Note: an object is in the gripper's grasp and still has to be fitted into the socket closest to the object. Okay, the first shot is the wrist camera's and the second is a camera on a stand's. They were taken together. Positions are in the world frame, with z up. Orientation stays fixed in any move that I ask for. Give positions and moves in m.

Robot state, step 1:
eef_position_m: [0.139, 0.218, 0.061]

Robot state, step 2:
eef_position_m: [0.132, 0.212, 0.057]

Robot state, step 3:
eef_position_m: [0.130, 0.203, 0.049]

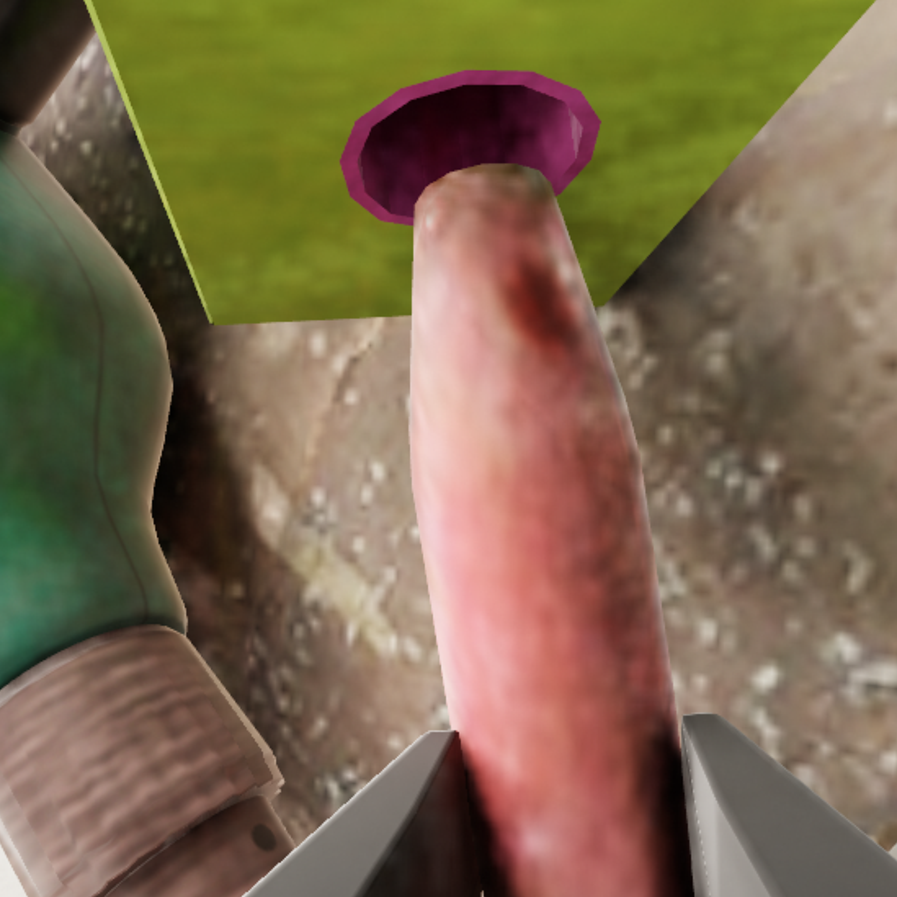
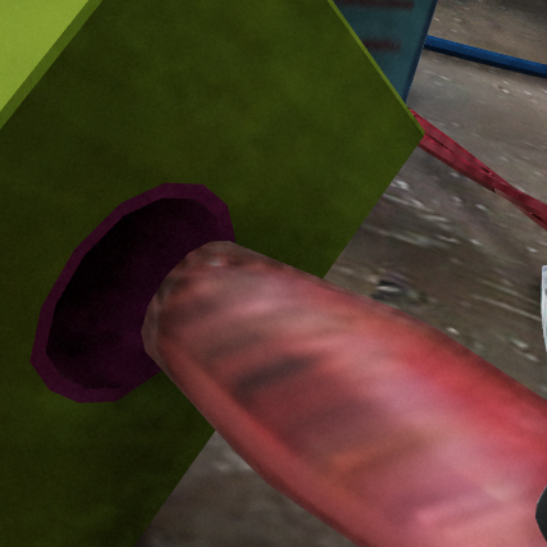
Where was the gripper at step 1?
[0.139, 0.218, 0.061]
